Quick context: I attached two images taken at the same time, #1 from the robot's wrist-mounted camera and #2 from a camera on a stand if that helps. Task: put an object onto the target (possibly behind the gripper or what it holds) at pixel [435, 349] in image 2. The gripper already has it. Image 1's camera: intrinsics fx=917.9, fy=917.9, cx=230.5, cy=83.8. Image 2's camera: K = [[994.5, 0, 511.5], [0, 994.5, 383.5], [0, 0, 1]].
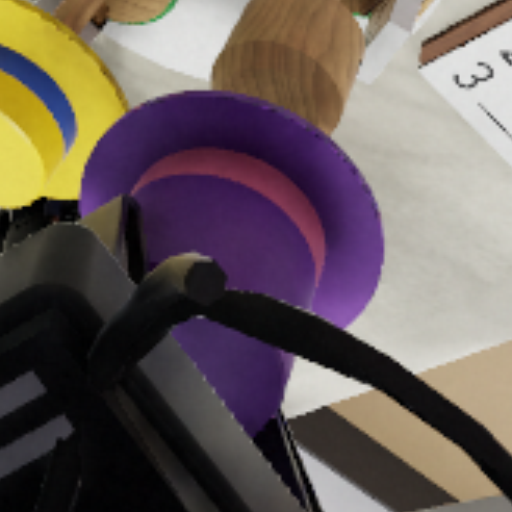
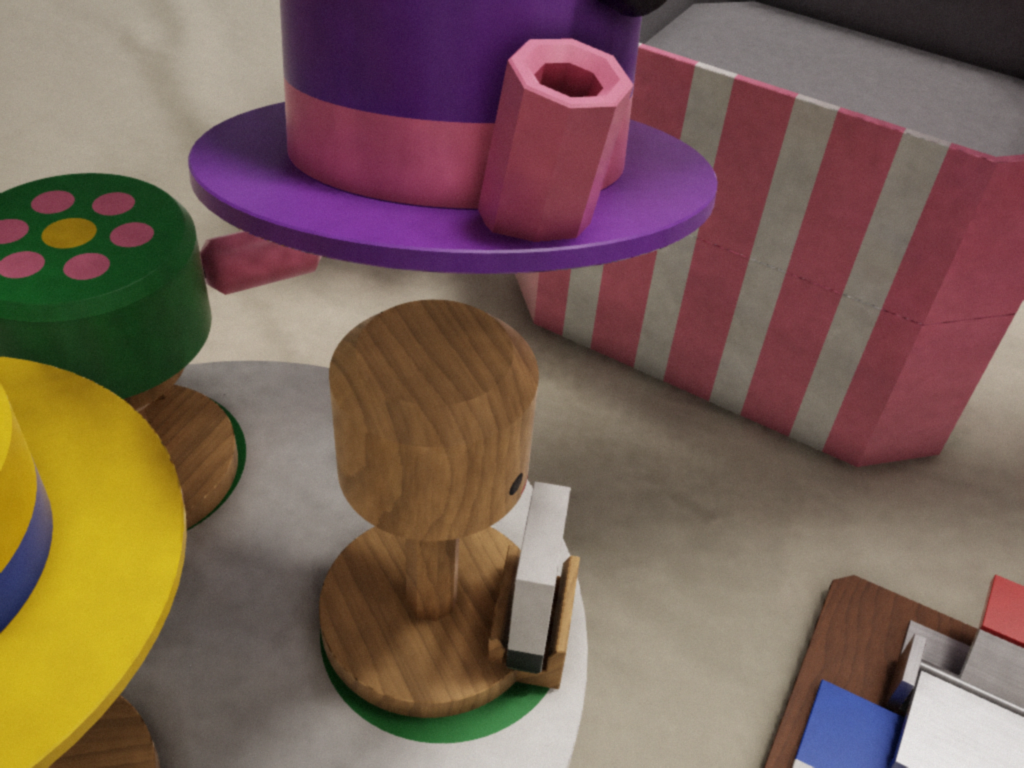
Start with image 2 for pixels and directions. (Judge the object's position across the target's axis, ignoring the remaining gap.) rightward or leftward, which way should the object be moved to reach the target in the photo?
leftward

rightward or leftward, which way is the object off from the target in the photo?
rightward

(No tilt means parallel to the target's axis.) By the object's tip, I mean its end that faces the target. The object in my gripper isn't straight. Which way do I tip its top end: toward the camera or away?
Toward the camera.

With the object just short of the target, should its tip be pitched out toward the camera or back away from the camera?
Back away from the camera

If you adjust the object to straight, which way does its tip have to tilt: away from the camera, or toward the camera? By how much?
Away from the camera, 14 degrees

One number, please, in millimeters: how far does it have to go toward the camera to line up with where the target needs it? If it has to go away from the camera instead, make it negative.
-3.7 mm

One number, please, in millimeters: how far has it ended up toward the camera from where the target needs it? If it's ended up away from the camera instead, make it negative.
+3.7 mm

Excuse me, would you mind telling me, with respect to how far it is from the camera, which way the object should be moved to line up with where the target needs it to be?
Farther from the camera
